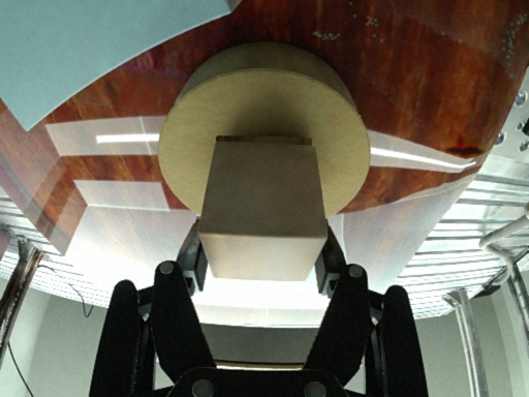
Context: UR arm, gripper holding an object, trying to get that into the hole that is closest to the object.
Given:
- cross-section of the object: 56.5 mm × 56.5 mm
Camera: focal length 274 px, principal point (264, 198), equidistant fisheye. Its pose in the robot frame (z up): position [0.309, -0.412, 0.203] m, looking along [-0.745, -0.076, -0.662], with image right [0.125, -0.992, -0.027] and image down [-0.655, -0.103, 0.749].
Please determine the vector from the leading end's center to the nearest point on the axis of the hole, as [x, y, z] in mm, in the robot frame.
[-3.4, -0.1, 0.0]

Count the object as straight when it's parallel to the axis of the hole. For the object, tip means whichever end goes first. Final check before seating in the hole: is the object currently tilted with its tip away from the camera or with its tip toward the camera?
It is tilted with its tip 4.3° toward the camera.

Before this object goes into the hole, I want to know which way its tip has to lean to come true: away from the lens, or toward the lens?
Away from the lens

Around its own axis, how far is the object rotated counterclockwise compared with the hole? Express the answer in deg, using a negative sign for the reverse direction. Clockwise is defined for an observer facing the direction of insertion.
-1.7

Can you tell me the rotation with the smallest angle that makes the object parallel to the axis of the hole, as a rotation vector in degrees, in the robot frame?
[-1, 4, 0]

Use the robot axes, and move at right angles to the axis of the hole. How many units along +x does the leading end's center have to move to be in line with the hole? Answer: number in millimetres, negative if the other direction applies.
-3.4

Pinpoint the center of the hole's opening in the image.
(263, 172)

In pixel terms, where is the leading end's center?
(263, 175)

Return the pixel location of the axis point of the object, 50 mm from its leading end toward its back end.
(261, 247)

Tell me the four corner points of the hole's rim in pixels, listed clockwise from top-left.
(215, 135), (312, 138), (301, 201), (223, 199)

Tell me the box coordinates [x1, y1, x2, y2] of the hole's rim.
[215, 135, 312, 201]

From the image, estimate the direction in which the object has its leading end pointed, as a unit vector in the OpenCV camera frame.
[0.02, -0.80, 0.60]

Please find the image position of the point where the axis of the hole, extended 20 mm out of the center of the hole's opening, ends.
(262, 194)

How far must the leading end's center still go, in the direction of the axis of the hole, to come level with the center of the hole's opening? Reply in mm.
7.0 mm
